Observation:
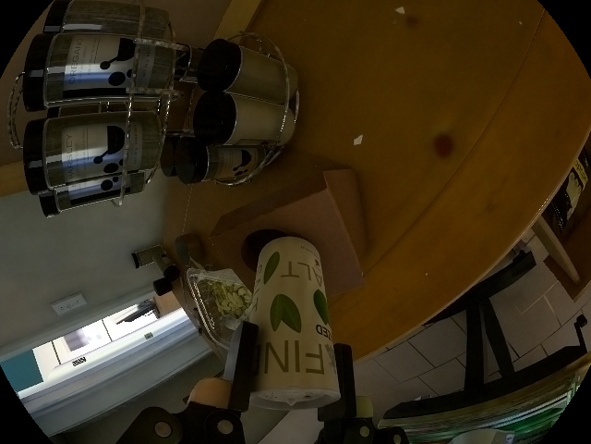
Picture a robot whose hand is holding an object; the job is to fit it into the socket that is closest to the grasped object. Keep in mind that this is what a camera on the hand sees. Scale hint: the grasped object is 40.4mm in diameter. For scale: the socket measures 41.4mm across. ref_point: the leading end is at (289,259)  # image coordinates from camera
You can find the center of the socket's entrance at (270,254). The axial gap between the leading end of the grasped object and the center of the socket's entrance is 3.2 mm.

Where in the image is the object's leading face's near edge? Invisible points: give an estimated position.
(293,235)
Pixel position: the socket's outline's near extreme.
(272,229)
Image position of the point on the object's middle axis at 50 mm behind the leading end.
(289,323)
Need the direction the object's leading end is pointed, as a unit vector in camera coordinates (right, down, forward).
[-0.03, -0.52, 0.85]
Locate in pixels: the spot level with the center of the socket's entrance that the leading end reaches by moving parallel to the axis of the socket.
(289,256)
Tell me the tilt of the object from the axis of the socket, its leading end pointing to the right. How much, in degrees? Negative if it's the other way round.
-3
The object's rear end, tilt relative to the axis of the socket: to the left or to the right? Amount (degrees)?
right, 3°
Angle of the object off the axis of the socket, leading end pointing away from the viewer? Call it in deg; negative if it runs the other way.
-1
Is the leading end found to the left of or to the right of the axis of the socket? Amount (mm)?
right, 12.8 mm
